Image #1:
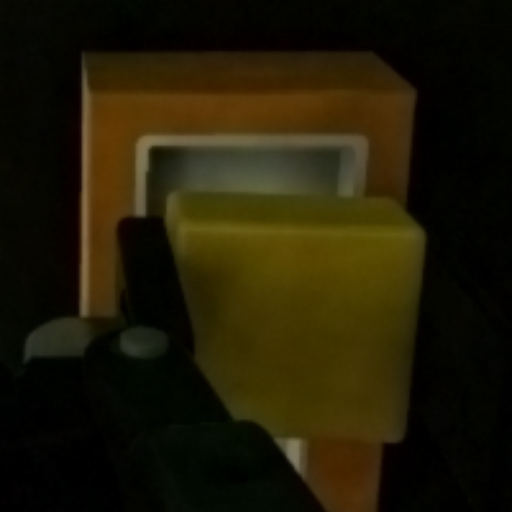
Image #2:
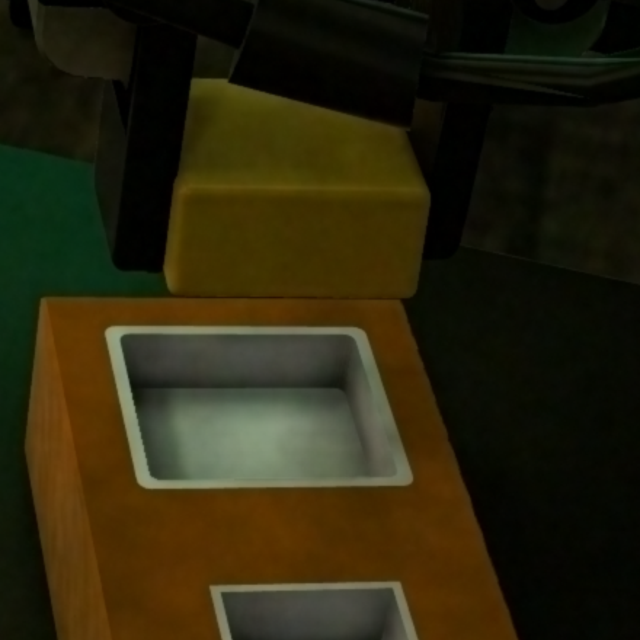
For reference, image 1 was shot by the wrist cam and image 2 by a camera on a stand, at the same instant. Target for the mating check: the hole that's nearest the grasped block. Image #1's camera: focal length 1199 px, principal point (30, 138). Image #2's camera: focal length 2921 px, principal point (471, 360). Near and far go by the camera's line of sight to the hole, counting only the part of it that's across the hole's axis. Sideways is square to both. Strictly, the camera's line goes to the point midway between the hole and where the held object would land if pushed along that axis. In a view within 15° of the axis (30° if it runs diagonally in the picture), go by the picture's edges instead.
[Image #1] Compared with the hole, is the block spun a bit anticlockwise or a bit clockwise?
clockwise
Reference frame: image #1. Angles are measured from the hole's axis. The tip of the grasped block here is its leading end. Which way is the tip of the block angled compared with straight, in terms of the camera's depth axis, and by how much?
Away from the camera, 4°
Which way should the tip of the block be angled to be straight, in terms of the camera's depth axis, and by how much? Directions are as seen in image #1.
Toward the camera, 4°
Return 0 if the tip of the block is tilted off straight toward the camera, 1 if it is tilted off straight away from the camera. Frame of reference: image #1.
1
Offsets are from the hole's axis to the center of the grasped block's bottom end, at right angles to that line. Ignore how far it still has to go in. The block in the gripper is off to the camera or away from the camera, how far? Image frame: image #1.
To the camera, 1.8 mm.
